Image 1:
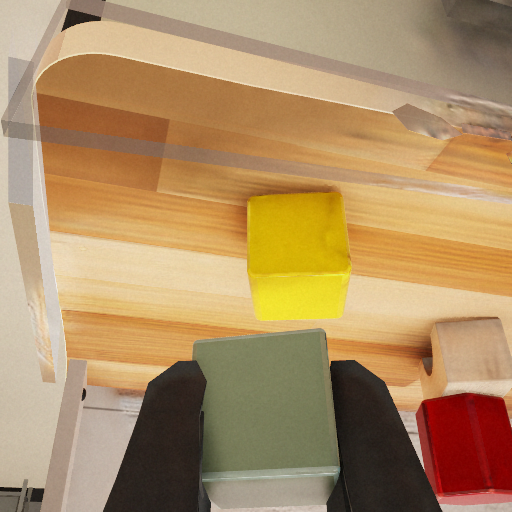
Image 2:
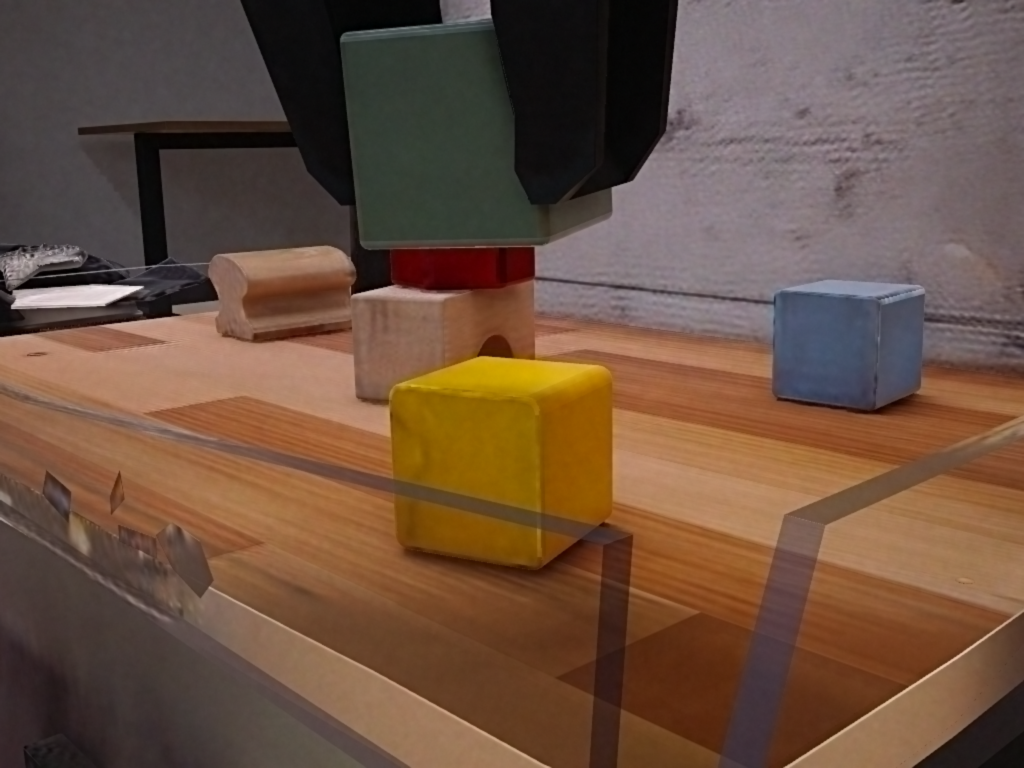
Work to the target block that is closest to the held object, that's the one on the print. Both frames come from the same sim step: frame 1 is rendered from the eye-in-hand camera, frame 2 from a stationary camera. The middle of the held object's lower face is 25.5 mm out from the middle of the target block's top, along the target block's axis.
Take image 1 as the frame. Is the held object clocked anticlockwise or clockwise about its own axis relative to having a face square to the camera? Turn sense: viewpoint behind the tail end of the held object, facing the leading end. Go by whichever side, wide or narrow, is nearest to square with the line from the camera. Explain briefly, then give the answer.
Across its leading end, its midline runs from (207, 363) to (328, 354)
Square to the camera, that would run from (205, 360) to (328, 357)
So it's rolled about 7° anticlockwise
So: anticlockwise

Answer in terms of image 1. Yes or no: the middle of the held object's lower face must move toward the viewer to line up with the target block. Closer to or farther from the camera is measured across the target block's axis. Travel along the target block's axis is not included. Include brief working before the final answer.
Image 1: leading end at (266, 359), target block at (299, 300)
Image 2: leading end at (491, 235), target block at (503, 373)
Let g be the gap along the axis, d the offset away from image 1's camera, and s the offset to the right in image 1
s ≈ -9.3 mm
In image 1 it looks 13.8 mm out along the axis: 0.89 g + 0.45 d + 0.02 s = 13.8
In image 2 it looks -1.3 mm across the axis (right is positive): 0.49 d - 0.87 s = -1.3
Solving: g = 25.4 mm, d = -19.2 mm
So: no

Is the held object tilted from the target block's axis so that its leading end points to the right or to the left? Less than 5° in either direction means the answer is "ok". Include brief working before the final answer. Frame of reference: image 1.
Leading end at (266, 359)
30 mm back along its center line: (270, 493)
If it were straight, that would be at (269, 495)
The difference has a component of 1.1 px to the right
At about 4.79 px/mm, that's 1.1 / 4.79 = 0.2 mm
Its tail end leans asin(0.2 / 30) = 0° that way
So: ok

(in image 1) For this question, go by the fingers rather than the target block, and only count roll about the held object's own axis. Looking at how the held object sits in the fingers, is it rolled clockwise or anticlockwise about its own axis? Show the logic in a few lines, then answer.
Across its leading end, its midline runs from (207, 363) to (328, 354)
Square in the fingers, that would run from (205, 359) to (328, 358)
So it's rolled about 9° anticlockwise
So: anticlockwise

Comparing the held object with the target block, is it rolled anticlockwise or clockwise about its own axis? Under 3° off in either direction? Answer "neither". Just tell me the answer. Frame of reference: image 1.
anticlockwise

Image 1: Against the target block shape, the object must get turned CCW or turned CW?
CW

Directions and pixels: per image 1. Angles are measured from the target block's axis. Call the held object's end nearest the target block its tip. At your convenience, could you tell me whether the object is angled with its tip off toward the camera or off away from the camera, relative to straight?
Away

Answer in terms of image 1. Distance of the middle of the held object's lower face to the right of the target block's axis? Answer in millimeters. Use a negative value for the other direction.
-9.3

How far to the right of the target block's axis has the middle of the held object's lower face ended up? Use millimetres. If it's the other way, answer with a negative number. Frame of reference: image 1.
-9.3
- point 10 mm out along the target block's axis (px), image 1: (301, 331)
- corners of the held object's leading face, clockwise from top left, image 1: (191, 336), (325, 325), (330, 378), (220, 386)
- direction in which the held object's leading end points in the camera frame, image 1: [-0.01, -0.81, 0.59]
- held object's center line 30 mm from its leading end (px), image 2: (478, 27)
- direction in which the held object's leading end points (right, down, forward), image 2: [0.06, 0.96, 0.26]
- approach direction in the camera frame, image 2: [0.02, 0.98, 0.20]
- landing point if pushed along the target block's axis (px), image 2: (495, 400)
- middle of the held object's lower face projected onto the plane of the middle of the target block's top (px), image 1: (265, 268)
